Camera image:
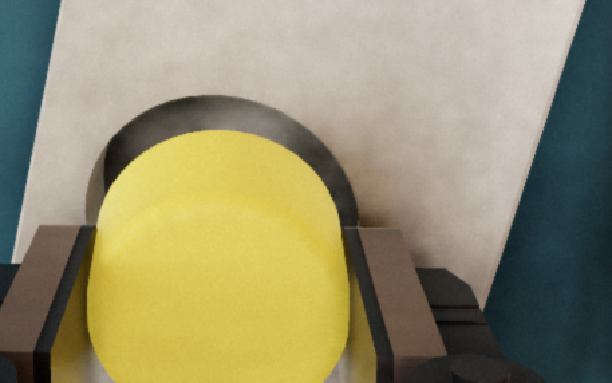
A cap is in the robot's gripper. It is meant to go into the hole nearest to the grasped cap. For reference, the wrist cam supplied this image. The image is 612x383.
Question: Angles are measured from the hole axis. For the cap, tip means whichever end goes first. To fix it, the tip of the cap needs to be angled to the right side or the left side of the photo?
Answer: It needs to be angled to the right side.
